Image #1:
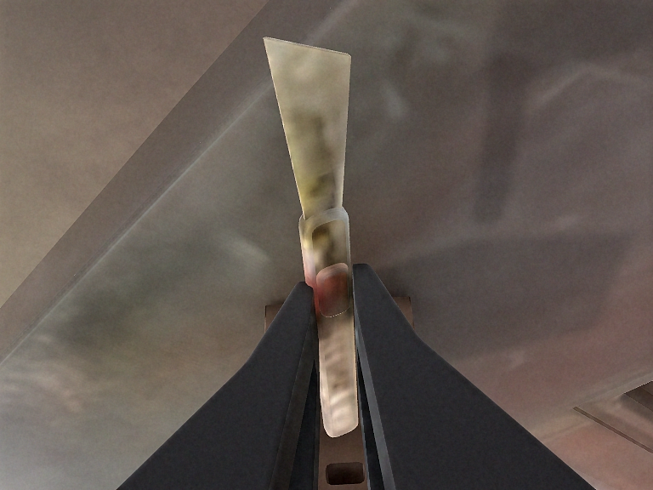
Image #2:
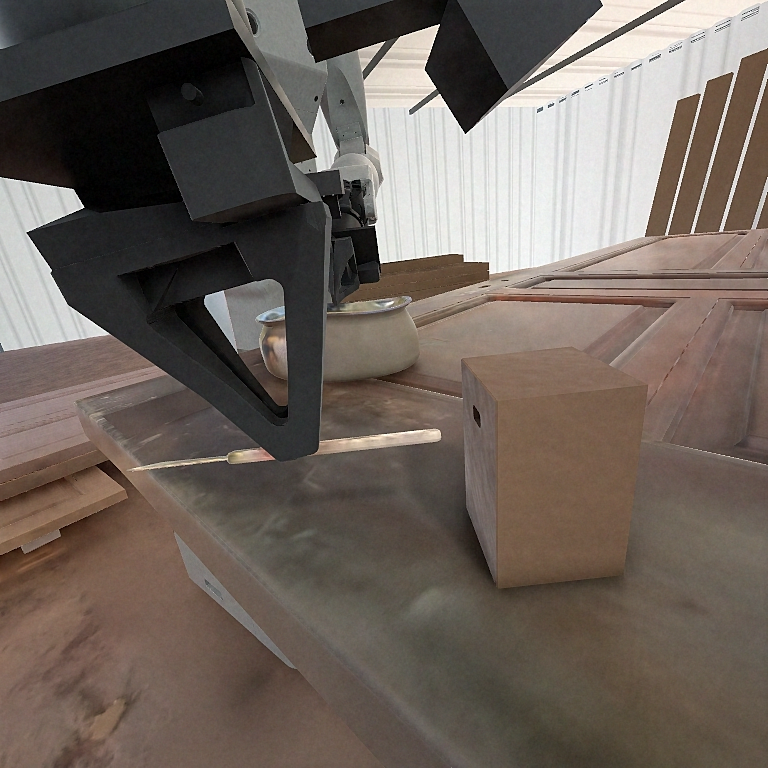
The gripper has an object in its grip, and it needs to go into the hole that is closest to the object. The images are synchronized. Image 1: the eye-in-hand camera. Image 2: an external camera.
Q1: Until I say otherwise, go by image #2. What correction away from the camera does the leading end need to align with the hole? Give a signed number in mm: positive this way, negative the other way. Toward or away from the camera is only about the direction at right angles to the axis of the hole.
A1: -2
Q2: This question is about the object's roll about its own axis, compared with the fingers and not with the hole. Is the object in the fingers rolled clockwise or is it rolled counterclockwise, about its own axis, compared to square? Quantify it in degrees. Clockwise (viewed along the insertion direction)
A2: 22° counterclockwise
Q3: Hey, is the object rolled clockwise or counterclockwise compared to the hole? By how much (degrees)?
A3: 21° counterclockwise
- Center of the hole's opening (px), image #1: (345, 473)
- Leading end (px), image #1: (341, 429)
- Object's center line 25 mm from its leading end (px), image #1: (336, 374)
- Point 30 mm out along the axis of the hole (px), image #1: (340, 415)
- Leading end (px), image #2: (440, 434)
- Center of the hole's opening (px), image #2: (476, 416)
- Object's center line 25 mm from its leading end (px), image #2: (370, 442)
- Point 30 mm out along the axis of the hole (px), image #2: (391, 425)
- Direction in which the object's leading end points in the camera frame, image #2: [0.99, -0.11, 0.00]
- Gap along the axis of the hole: 13 mm
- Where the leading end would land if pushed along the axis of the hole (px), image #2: (477, 430)
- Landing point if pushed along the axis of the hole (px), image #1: (343, 453)
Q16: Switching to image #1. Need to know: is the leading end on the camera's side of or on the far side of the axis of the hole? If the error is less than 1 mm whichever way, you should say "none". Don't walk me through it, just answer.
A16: Far side
